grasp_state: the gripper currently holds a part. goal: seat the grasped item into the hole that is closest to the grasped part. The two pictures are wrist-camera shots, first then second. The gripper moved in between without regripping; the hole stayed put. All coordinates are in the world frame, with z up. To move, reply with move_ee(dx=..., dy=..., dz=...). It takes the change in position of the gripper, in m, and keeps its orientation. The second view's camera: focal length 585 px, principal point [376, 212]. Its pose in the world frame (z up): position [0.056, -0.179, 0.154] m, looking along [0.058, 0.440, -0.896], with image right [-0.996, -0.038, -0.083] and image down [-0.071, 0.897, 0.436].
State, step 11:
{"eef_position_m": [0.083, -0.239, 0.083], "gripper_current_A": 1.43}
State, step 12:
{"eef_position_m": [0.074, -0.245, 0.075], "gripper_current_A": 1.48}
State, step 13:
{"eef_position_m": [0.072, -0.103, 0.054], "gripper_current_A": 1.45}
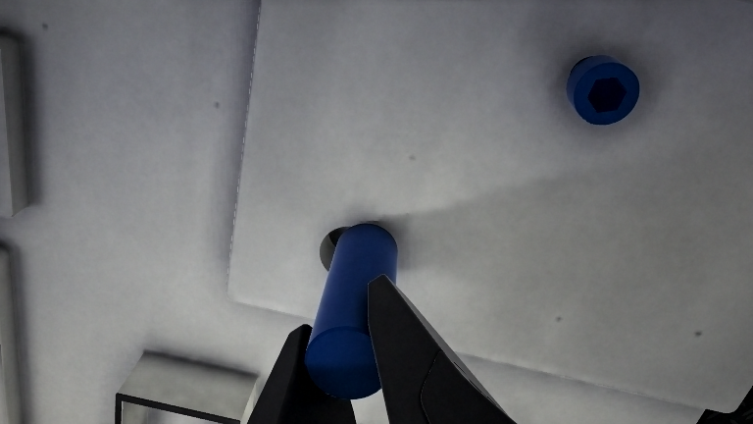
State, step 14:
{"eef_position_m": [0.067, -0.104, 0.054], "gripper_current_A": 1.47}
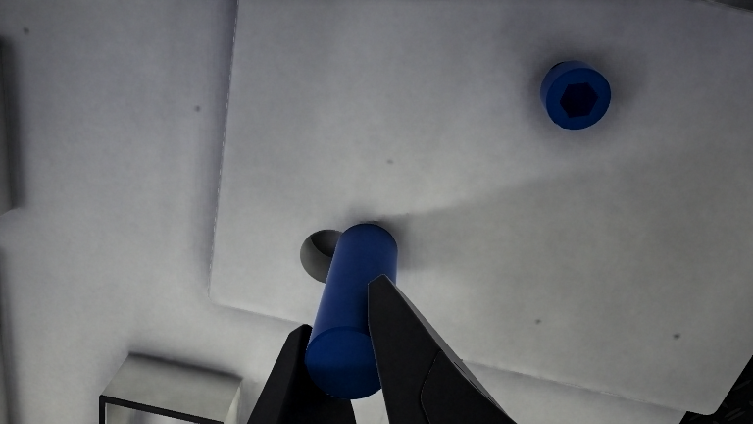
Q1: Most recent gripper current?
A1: 1.47 A
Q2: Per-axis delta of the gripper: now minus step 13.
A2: [-0.005, -0.001, 0.000]
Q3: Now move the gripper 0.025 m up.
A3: move_ee(dx=0.000, dy=0.000, dz=0.025)
